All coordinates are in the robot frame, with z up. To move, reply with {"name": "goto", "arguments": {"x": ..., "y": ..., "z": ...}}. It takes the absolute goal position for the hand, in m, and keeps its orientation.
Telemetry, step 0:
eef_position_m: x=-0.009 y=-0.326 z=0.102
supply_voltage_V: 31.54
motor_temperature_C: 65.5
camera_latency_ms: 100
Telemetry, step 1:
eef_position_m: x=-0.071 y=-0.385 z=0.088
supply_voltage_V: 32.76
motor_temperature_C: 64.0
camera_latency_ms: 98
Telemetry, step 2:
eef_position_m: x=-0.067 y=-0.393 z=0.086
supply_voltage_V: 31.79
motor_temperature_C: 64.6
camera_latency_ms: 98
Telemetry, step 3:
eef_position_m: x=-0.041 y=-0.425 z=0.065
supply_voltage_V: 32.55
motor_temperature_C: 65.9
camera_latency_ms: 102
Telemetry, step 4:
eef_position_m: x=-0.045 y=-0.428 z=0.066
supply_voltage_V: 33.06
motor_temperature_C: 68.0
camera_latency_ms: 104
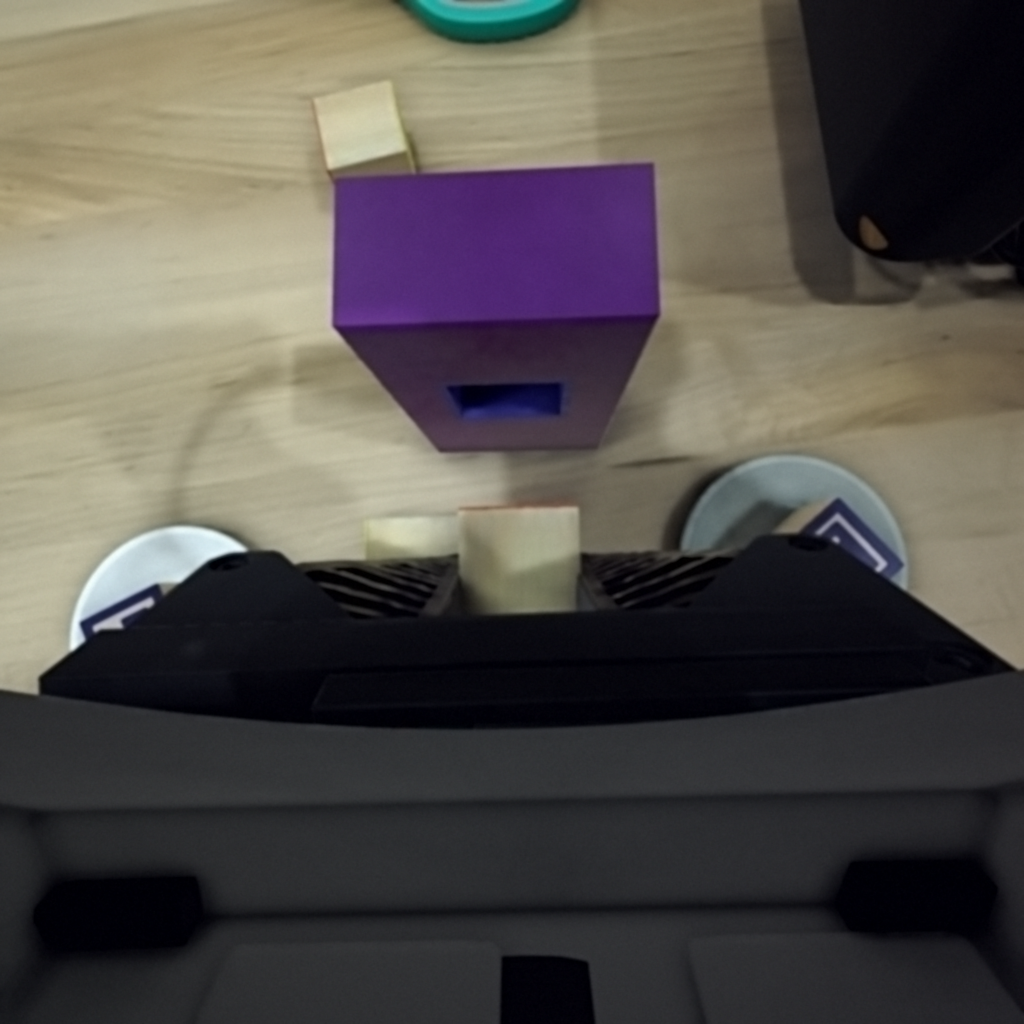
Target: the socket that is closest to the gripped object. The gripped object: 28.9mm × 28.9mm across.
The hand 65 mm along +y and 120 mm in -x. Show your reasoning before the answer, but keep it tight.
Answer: Now at x=-0.045 y=-0.428 z=0.066
Move by x=-0.120 y=0.065 z=0.000
x: -0.045 - 0.120 = -0.165
y: -0.428 + 0.065 = -0.363
z: 0.066 + 0.000 = 0.066
=> {"name": "goto", "arguments": {"x": -0.165, "y": -0.363, "z": 0.066}}

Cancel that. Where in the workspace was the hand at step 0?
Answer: x=-0.009 y=-0.326 z=0.102
